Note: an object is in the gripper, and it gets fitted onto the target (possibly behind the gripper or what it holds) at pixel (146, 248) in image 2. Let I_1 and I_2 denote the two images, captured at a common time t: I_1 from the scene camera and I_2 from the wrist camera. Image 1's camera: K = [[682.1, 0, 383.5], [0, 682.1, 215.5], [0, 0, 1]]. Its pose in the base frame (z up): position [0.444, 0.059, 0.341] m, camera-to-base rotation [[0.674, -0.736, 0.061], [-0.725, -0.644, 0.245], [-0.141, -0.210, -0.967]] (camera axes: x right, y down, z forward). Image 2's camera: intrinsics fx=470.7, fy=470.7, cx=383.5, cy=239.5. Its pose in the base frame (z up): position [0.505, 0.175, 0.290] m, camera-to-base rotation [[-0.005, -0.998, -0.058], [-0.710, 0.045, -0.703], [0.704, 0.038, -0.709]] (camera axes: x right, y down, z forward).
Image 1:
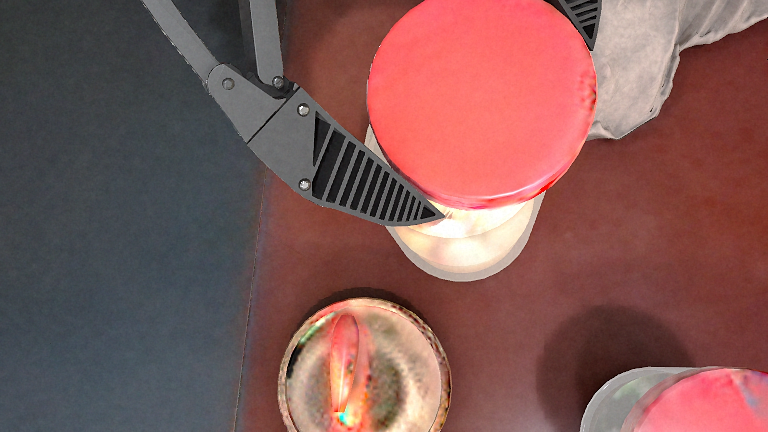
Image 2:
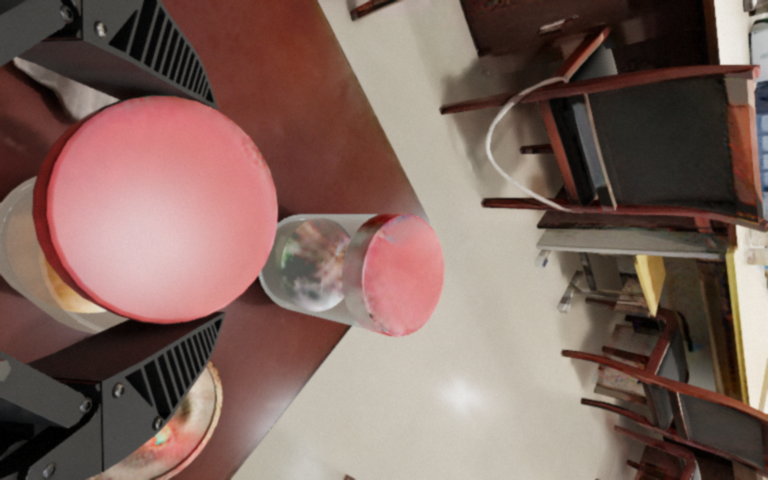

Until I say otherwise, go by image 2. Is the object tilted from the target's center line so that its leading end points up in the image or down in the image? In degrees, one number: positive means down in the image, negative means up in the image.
-0.4
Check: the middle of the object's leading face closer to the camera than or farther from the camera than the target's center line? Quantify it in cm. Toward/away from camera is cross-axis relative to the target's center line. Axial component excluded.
Closer, 0.1 cm
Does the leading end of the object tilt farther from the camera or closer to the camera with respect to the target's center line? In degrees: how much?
Closer, 1.2°
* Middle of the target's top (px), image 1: (452, 149)
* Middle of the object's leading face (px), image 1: (479, 105)
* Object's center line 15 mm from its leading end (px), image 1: (479, 89)
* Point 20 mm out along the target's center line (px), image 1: (449, 130)
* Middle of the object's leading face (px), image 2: (162, 210)
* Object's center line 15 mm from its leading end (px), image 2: (181, 211)
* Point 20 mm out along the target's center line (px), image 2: (166, 252)
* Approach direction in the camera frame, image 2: [-0.70, -0.04, 0.71]
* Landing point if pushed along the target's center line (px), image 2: (146, 211)
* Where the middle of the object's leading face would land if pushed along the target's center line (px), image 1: (479, 122)
